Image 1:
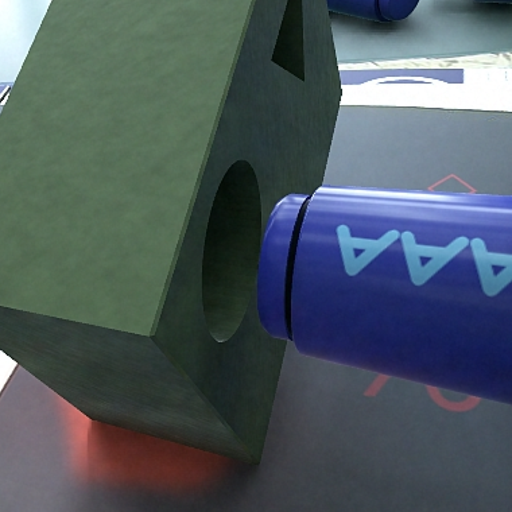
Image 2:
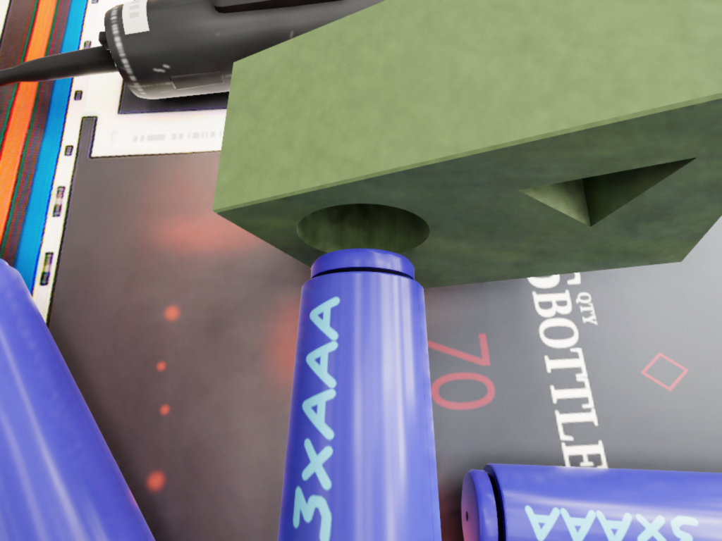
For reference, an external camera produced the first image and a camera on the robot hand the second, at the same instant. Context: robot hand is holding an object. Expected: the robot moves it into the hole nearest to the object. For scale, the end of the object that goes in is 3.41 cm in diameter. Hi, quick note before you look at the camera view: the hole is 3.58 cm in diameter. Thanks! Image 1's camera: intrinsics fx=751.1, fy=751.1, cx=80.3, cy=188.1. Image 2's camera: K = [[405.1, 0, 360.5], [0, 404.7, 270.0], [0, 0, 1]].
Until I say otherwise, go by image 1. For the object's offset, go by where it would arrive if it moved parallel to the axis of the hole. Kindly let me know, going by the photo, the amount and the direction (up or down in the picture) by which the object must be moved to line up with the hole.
Up, 1.5 mm
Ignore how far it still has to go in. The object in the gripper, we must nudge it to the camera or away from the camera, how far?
To the camera, 1.3 mm.
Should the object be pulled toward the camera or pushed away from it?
pulled
